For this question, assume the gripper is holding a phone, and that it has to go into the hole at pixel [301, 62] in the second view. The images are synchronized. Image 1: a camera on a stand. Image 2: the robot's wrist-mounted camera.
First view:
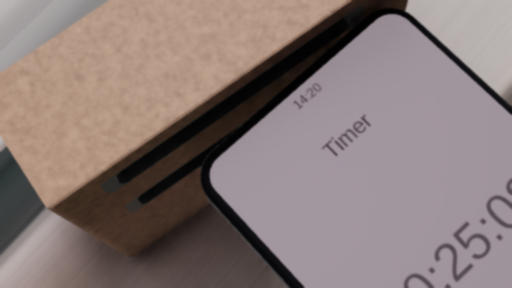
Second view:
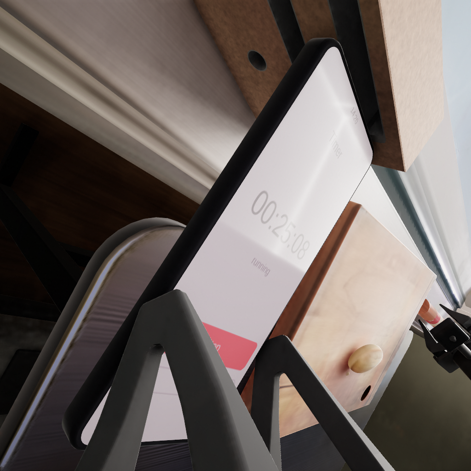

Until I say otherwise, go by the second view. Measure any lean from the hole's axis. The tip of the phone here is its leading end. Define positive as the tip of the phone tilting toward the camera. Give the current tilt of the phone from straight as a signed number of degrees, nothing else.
3.8

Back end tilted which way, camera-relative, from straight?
Away from the camera.

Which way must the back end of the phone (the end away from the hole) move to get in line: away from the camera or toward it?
Toward it

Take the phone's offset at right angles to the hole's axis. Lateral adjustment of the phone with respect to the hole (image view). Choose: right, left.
Left

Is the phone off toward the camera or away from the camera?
toward the camera

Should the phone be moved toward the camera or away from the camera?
away from the camera

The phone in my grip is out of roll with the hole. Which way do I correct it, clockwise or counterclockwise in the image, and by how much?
Counterclockwise, by 2.0°.

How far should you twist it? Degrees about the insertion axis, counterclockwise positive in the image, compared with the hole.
+2.0

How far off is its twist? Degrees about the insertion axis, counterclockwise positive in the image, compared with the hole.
-2.0

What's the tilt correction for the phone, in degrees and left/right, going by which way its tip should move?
5.9° right
